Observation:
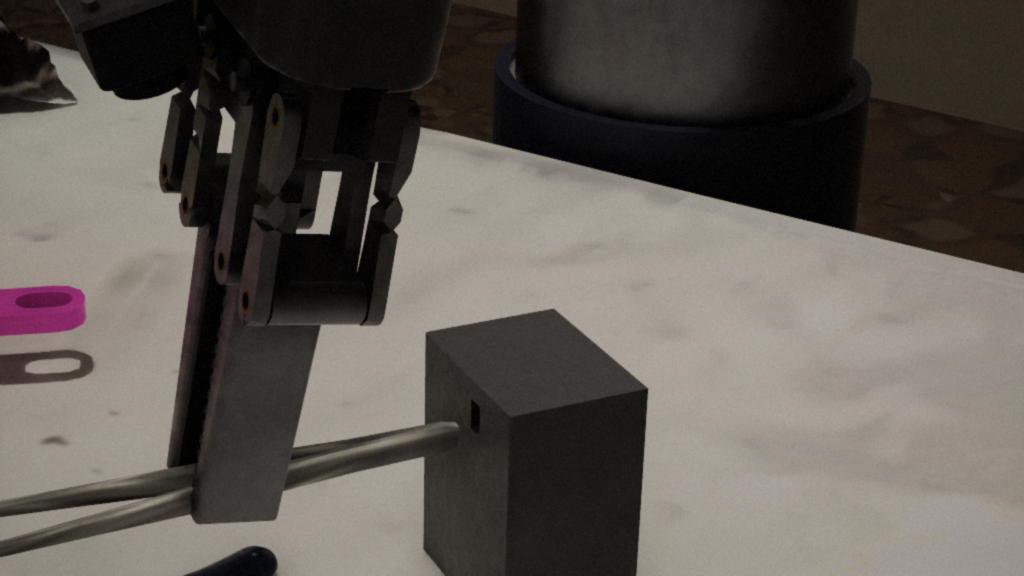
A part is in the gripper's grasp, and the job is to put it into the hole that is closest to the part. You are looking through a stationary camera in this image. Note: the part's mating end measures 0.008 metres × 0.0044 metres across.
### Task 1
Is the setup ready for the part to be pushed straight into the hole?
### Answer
Not yet. Turn the part 4 deg anticlockwise, as seen from its tail end. Move the part 3.1 mm toward the top of the picture and 6.6 mm nearer to the camera. Then slide it straight in.
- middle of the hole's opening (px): (475, 417)
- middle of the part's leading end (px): (456, 433)
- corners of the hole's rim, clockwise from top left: (471, 398), (479, 407), (479, 437), (470, 428)
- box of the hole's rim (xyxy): [470, 398, 479, 437]
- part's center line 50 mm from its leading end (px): (277, 471)
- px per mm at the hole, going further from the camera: 1.5
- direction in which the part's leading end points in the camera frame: [0.90, -0.16, 0.40]
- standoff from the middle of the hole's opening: 3.3 mm
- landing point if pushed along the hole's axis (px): (468, 431)
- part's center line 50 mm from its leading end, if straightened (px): (278, 471)
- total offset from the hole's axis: 7.3 mm
